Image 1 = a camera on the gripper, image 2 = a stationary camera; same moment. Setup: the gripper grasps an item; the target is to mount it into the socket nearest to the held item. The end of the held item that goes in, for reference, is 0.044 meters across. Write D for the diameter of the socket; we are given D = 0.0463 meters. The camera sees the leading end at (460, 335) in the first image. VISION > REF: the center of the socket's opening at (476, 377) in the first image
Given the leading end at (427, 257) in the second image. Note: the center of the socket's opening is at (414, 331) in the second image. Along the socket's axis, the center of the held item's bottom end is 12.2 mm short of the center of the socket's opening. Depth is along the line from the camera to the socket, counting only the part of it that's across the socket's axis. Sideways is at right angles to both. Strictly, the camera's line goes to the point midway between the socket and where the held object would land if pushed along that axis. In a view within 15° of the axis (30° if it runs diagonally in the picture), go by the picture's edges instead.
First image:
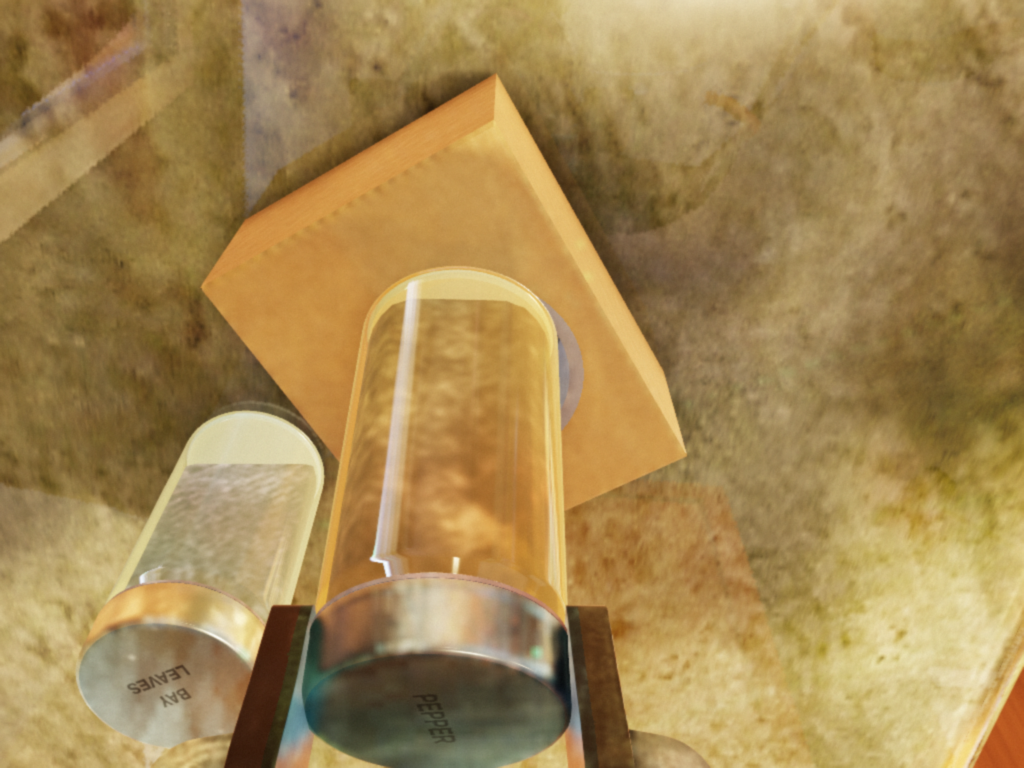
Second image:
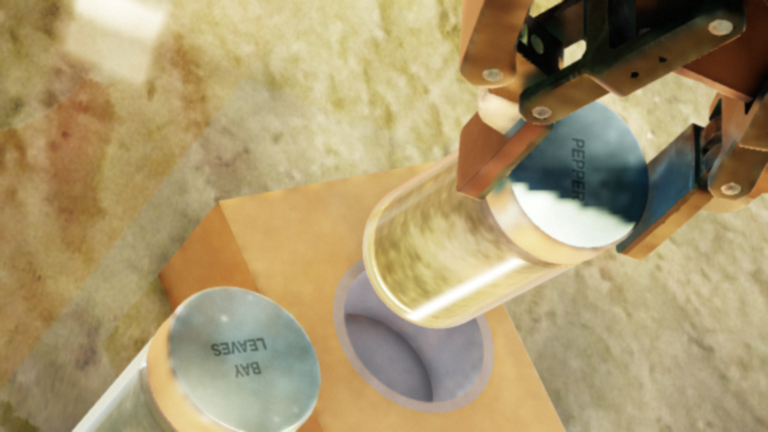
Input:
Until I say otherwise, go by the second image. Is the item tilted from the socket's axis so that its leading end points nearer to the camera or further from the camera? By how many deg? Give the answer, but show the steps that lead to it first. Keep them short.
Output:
If it were straight, the item would be seen about 42° from end-on
It's seen about 30° from end-on
Its tail end leans 42 - 30 = 12° nearer to the camera, so its leading end points further from the camera
So: further, 12°
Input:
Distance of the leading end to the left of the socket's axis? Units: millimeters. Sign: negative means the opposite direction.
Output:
12.5
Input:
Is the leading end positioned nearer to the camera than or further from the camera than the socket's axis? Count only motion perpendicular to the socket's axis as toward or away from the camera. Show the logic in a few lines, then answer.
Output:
The second image: leading end at (427, 257), socket at (414, 331)
The first image: leading end at (460, 335), socket at (476, 377)
Let g be the gap along the axis, d the offset away from the second image's camera, and s the offset to the right in the second image
s ≈ -12.5 mm
In the second image it looks 17.9 mm out along the axis: 0.66 g + 0.75 d + 0.01 s = 17.9
In the first image it looks -9.4 mm out along the axis: 0.5 g - 0.75 d + 0.44 s = -9.4
Solving: g = 12.2 mm, d = 13.3 mm
So: further
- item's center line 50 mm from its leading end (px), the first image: (449, 512)
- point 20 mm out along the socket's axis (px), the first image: (473, 420)
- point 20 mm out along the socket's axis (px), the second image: (446, 299)
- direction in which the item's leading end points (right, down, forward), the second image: [-0.42, 0.27, 0.87]
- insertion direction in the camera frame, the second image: [-0.46, 0.50, 0.74]
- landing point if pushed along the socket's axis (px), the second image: (407, 277)
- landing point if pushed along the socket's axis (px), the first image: (463, 312)
